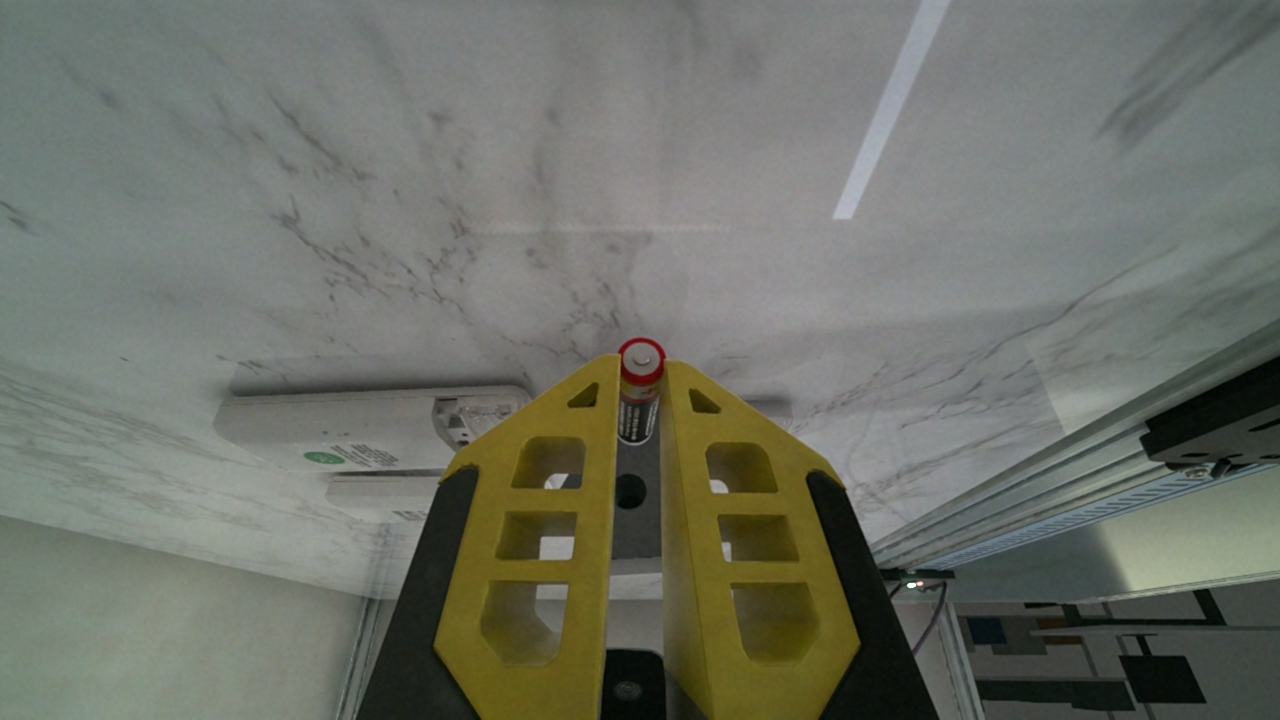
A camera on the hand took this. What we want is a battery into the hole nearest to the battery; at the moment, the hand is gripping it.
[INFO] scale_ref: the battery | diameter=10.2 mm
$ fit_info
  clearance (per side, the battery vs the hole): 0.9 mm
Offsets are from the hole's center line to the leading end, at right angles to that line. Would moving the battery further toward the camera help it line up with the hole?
Yes

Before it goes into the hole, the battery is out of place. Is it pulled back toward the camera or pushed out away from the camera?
Pushed out

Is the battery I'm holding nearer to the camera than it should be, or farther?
It's farther than it should be.

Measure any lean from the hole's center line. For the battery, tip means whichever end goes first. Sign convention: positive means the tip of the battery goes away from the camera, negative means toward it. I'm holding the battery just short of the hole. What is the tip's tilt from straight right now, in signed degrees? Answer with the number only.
5

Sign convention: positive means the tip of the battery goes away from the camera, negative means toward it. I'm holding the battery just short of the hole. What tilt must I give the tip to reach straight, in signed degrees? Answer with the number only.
-5

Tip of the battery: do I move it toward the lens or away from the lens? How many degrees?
Toward the lens, 5°

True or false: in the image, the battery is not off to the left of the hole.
True

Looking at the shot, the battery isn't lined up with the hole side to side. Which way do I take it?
Left

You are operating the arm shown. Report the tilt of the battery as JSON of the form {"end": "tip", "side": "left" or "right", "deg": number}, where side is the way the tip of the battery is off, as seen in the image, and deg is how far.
{"end": "tip", "side": "left", "deg": 3}

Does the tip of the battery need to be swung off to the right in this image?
Yes.
